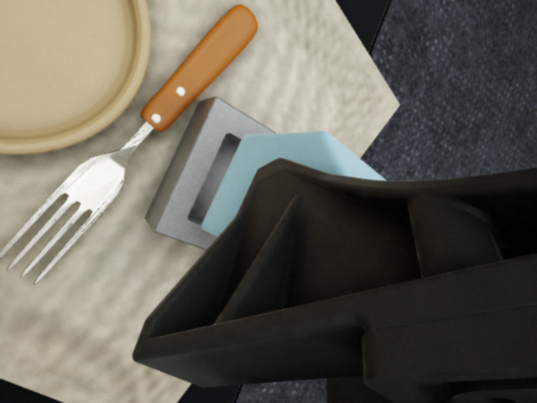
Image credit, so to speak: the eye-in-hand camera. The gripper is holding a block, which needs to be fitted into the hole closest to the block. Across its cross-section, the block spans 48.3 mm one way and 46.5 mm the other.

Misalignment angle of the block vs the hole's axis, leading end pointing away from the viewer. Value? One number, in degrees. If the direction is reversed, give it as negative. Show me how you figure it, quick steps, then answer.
Leading end at [258, 199]
10 mm back along its center line: [270, 202]
If it were straight, that would be at [267, 203]
The difference has a component of 1.8 px away from the viewer
At about 1.85 px/mm, that's 1.8 / 1.85 = 1.0 mm
Its rear end leans asin(1.0 / 10) = 6° that way, so its leading end points toward the viewer
So: -6
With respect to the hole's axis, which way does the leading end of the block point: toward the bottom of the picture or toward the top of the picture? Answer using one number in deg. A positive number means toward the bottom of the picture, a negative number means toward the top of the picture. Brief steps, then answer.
Leading end at [258, 199]
10 mm back along its center line: [270, 202]
If it were straight, that would be at [267, 203]
The difference has a component of 1.4 px toward the top of the picture
At about 2.12 px/mm, that's 1.4 / 2.12 = 0.7 mm
Its rear end leans asin(0.7 / 10) = 4° that way, so its leading end points toward the bottom of the picture
So: 4
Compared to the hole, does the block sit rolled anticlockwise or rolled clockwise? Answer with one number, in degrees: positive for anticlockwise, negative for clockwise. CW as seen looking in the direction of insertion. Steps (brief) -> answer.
Across its leading end, its midline runs from [238, 244] to [278, 156]
Matched to the hole, that would run from [240, 245] to [276, 155]
So it's rolled about 2° clockwise
So: -2
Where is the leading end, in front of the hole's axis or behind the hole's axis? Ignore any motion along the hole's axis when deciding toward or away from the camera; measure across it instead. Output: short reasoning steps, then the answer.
Leading end at [258, 199], hole at [245, 193]
Gap along the axis ≈ 24.4 mm
Pushed straight in, it lands at [240, 192]
Its miss has a component of 5.3 px toward the viewer
Scale that way ≈ 1.63 px/mm
Offset = 5.3 / 1.63 = 3.3 mm
So: in front
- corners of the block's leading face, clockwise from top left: [243, 133], [308, 176], [272, 258], [198, 227]
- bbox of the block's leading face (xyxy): [198, 133, 308, 258]
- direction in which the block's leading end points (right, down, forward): [-0.56, -0.14, 0.82]
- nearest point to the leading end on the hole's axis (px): [264, 200]
